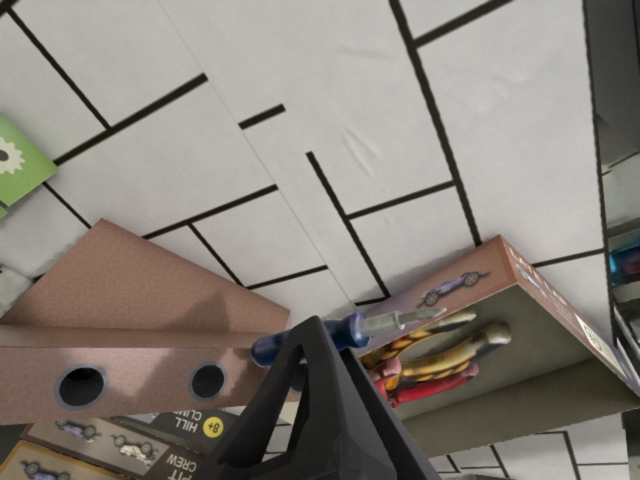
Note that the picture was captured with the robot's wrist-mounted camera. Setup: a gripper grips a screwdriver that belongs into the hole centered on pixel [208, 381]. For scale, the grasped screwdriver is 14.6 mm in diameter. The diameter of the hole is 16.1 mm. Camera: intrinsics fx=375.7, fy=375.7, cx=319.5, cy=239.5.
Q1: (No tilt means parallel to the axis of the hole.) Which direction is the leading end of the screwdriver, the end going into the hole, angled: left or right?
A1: left
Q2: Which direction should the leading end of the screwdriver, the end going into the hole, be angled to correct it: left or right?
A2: right
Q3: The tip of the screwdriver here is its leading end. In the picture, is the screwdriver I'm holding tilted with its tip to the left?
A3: Yes
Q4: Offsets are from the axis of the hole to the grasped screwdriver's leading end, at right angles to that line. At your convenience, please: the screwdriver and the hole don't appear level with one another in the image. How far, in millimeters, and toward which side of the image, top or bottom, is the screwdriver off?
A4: Toward the top, 14.5 mm
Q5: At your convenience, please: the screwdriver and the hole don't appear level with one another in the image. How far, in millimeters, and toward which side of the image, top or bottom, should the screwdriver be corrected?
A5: Toward the bottom, 14.5 mm
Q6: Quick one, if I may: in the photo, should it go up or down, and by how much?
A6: Down, 14.5 mm
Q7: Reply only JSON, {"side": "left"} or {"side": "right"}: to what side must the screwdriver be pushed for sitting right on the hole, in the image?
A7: {"side": "left"}
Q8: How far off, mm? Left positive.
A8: -19.8 mm
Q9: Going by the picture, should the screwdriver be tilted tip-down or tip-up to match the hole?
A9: tip-up
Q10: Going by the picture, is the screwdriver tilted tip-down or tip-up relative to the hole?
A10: tip-down
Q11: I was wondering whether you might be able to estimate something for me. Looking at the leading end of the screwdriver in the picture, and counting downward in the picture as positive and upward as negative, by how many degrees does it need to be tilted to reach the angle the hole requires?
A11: -17°
